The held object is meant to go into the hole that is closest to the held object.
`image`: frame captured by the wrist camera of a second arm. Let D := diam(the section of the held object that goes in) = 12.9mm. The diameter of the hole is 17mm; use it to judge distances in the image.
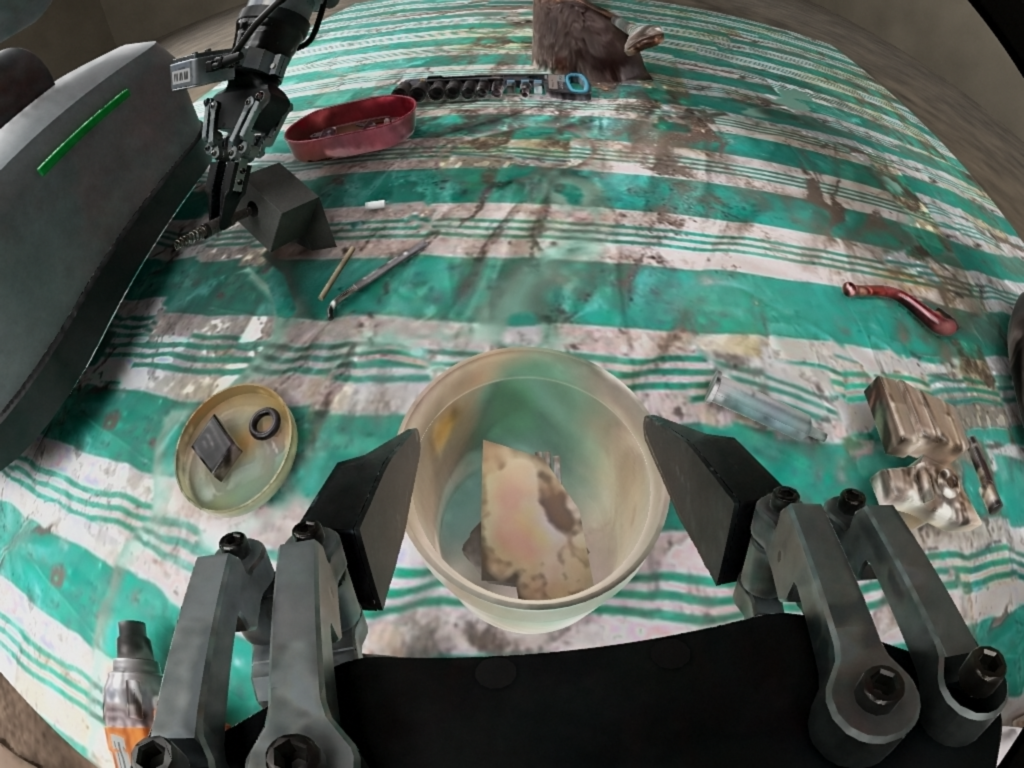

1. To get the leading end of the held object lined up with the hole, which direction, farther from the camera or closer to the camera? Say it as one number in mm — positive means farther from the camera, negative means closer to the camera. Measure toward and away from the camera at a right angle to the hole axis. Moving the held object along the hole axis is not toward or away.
-0.4

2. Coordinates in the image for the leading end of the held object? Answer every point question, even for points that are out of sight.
[249, 210]

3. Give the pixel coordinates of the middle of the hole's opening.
[252, 209]

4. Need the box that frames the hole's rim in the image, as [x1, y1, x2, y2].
[247, 200, 258, 217]

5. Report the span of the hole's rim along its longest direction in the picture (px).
17 px

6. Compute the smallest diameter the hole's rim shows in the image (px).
10 px

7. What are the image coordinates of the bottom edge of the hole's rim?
[255, 217]

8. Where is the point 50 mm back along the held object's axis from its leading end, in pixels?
[208, 229]

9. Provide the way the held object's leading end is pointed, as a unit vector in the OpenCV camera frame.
[0.36, -0.55, 0.75]

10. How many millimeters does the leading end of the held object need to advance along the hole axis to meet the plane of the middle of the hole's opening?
3.3 mm

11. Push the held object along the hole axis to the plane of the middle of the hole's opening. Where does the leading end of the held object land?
[252, 209]
